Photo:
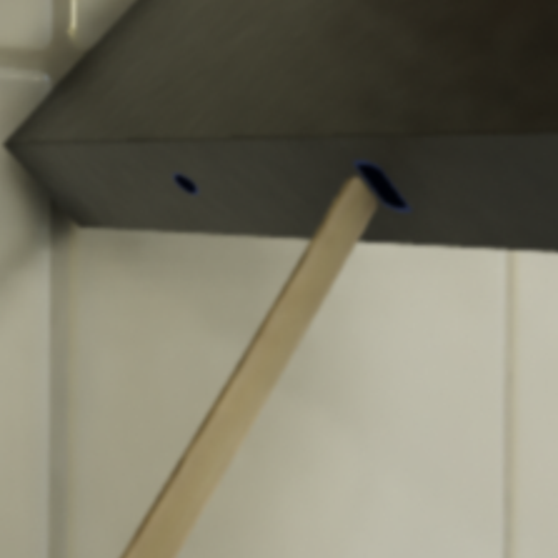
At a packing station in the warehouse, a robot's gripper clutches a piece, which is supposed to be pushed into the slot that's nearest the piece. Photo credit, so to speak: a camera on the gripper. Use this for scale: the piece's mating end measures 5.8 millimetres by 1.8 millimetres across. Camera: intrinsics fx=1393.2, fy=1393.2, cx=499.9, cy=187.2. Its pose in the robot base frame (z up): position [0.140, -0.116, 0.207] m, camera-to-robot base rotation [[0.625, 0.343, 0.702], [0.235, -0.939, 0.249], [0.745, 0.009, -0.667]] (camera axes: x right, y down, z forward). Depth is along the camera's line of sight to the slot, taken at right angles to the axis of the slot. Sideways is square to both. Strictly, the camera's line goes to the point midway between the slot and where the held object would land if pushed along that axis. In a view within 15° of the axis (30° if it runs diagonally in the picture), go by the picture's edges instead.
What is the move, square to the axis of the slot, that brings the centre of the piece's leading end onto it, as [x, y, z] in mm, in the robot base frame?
[2.0, -0.9, -0.4]

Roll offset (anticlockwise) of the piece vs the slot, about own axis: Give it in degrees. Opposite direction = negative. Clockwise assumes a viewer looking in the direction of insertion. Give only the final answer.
1.2

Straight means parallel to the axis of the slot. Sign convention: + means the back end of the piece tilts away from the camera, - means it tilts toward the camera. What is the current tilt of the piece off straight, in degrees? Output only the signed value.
-5.0

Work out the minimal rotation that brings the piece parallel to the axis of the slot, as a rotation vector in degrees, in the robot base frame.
[5, -2, 0]

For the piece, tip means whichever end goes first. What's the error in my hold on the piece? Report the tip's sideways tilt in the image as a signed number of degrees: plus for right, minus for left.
-3.2°

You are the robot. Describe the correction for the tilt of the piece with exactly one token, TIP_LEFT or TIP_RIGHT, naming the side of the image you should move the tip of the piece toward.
TIP_RIGHT

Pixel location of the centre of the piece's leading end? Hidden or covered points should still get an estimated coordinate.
[364, 189]

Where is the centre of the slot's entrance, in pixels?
[382, 186]

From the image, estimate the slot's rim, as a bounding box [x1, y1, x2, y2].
[358, 164, 406, 207]

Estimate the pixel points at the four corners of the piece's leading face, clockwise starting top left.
[348, 174], [356, 173], [379, 204], [372, 204]

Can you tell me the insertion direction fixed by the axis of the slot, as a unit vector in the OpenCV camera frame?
[0.47, -0.72, 0.51]

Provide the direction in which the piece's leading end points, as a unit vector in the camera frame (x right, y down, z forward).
[0.39, -0.71, 0.58]

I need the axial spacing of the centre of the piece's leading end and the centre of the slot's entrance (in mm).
2.6

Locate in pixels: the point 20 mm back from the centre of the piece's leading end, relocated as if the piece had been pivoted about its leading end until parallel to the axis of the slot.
[272, 315]

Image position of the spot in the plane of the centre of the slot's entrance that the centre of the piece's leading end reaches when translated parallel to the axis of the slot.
[375, 174]
